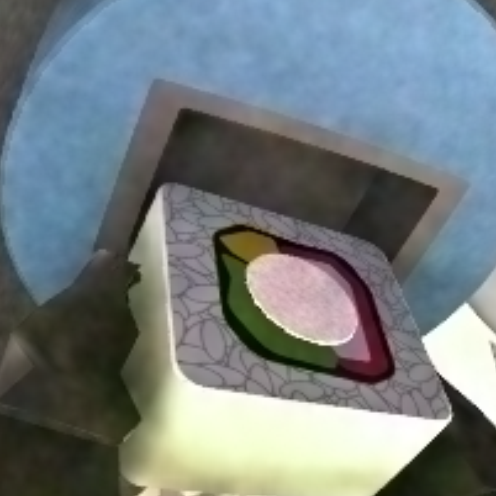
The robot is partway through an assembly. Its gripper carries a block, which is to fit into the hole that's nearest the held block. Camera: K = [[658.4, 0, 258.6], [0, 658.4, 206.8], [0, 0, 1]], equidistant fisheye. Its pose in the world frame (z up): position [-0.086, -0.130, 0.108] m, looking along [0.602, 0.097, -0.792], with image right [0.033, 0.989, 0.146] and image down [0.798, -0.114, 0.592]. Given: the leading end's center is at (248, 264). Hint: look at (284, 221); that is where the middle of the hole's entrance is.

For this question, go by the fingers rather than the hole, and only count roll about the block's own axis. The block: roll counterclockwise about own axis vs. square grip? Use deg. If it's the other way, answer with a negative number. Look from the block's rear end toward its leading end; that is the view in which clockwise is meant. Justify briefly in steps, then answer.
Across its leading end, its midline runs from (137, 234) to (345, 289)
Square in the fingers, that would run from (140, 227) to (341, 295)
So it's rolled about 5° counterclockwise
So: 5
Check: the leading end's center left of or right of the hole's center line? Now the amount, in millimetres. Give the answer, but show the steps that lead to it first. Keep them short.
Leading end at (248, 264), hole at (284, 221)
Gap along the axis ≈ 2.3 mm
Pushed straight in, it lands at (246, 254)
Its miss has a component of 45.3 px left
Scale that way ≈ 6.46 px/mm
Offset = 45.3 / 6.46 = 7.0 mm
So: 7.0 mm left
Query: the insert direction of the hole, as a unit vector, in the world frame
[0.00, 0.00, -1.00]
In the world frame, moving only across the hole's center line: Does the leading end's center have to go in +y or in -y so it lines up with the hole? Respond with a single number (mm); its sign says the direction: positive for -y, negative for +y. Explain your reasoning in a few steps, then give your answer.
Move right ≈ 7.0 mm, along [-0.16, 0.99, 0.00]
Move away from the camera ≈ -4.7 mm, along [0.99, 0.16, 0.00]
y: 7.0 × 0.99 + -4.7 × 0.16 = 6.2 mm
So: -6.2
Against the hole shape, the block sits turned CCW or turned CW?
CW
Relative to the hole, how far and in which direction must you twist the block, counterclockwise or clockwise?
Twist it 2° counterclockwise.
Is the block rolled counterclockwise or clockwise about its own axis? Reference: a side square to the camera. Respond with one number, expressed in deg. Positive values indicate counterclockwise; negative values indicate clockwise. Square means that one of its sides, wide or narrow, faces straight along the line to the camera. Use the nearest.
-34
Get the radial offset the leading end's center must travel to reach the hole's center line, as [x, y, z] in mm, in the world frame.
[-5.7, 6.2, 0.0]
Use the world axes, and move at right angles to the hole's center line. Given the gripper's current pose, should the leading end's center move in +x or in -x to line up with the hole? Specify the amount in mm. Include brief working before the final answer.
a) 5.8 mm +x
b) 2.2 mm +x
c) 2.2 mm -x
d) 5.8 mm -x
Move right ≈ 7.0 mm, along [-0.16, 0.99, 0.00]
Move away from the camera ≈ -4.7 mm, along [0.99, 0.16, 0.00]
x: 7.0 × -0.16 + -4.7 × 0.99 = -5.8 mm
So: d
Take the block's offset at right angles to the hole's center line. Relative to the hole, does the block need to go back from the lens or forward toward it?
Forward toward the lens, 4.7 mm.
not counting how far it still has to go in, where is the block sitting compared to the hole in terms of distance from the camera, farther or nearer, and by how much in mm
farther, 4.7 mm
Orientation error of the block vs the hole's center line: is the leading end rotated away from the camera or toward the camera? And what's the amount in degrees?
0°
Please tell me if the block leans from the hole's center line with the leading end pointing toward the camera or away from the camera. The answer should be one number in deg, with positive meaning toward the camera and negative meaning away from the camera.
0
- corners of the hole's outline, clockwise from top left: (181, 105), (442, 186), (361, 307), (122, 256)
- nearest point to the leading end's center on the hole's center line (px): (287, 230)
